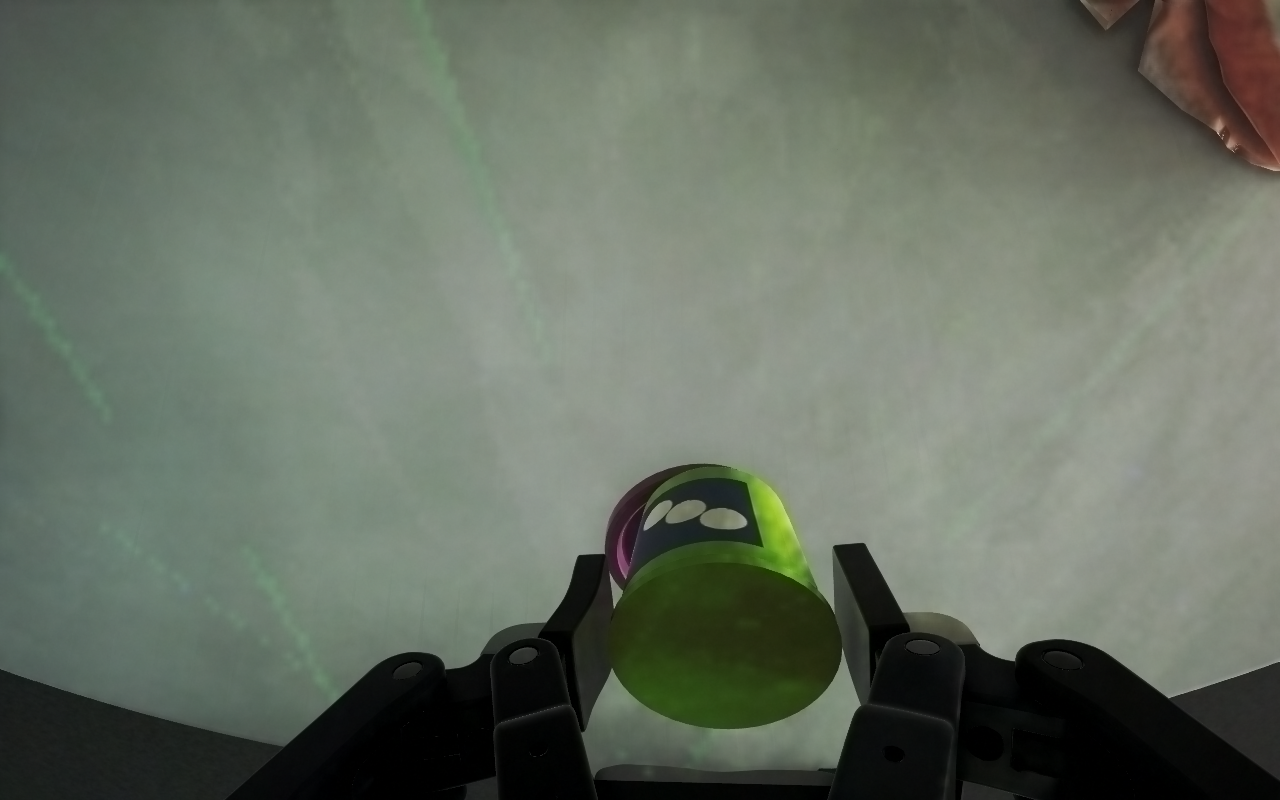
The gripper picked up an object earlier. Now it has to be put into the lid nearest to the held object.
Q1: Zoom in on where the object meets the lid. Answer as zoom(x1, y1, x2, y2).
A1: zoom(460, 300, 900, 740)
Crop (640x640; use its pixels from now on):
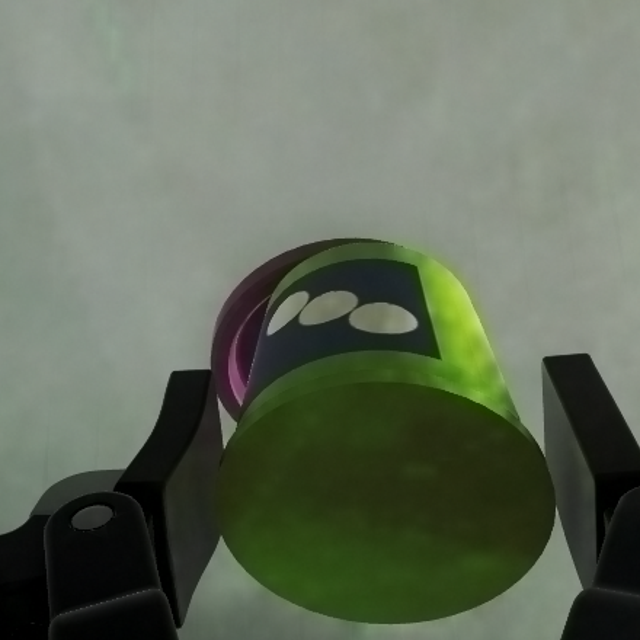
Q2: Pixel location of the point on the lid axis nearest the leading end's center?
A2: (344, 372)
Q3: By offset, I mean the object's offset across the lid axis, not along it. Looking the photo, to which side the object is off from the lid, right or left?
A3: Right
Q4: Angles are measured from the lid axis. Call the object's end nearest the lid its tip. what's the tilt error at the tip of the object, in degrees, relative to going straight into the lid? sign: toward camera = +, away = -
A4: -2°
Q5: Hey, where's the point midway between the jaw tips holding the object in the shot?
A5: (381, 411)
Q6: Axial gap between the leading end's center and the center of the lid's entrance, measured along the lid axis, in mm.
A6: 2 mm
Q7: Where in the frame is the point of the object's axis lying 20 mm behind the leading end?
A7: (369, 393)
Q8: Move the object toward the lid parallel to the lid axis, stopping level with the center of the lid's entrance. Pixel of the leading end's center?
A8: (367, 315)
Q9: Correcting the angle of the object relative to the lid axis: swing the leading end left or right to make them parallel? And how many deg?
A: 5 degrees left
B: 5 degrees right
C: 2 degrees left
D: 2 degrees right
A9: A
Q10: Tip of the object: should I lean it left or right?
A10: Left.
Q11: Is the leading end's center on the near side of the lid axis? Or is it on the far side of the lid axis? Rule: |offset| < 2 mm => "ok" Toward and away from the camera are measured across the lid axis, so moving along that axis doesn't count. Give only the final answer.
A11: near side
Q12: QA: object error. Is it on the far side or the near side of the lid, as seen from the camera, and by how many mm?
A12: Near side, 10 mm
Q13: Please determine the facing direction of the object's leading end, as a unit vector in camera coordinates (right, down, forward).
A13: [0.09, -0.42, 0.90]
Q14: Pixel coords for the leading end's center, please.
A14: (368, 323)
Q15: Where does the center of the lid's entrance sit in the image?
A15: (343, 364)
